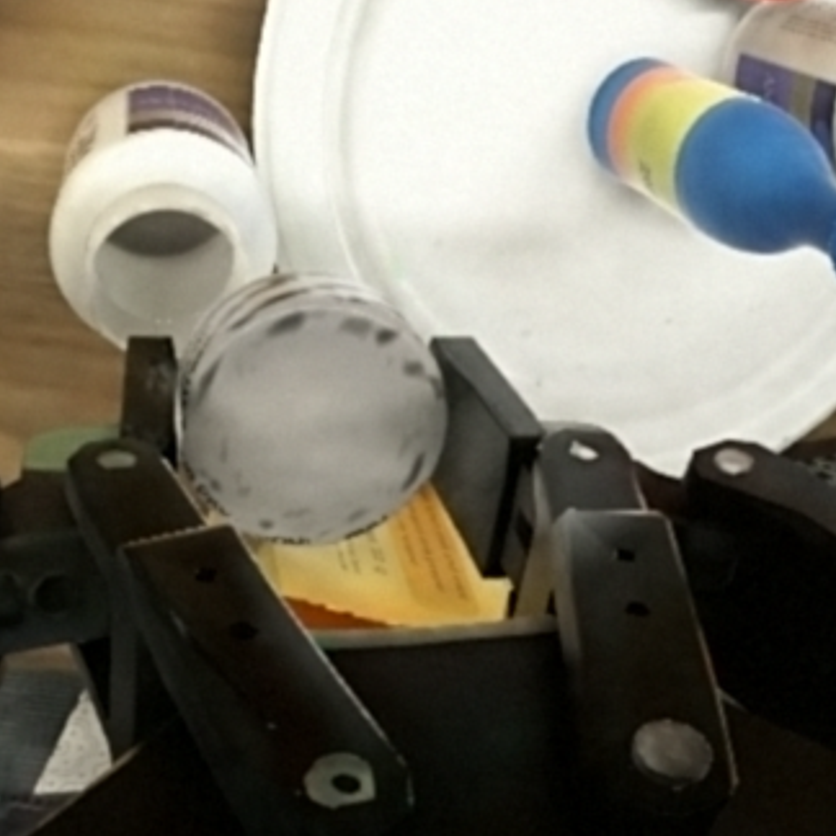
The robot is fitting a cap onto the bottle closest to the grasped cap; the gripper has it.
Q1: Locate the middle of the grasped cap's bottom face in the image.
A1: (299, 386)
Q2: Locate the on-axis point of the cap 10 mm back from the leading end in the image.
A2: (308, 410)
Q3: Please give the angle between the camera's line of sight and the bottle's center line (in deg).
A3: 21
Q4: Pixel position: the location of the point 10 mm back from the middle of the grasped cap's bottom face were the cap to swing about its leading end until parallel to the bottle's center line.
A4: (308, 415)
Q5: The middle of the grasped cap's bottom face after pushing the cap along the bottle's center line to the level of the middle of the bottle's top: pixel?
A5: (272, 301)
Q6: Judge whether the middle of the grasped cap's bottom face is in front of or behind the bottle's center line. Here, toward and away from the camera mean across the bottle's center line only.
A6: Behind
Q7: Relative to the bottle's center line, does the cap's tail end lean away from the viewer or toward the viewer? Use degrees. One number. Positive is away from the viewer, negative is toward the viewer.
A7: -5
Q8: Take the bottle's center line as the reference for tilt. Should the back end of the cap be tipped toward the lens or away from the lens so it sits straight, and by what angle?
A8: Away from the lens, 5°
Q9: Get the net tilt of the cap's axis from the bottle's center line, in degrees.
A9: 5
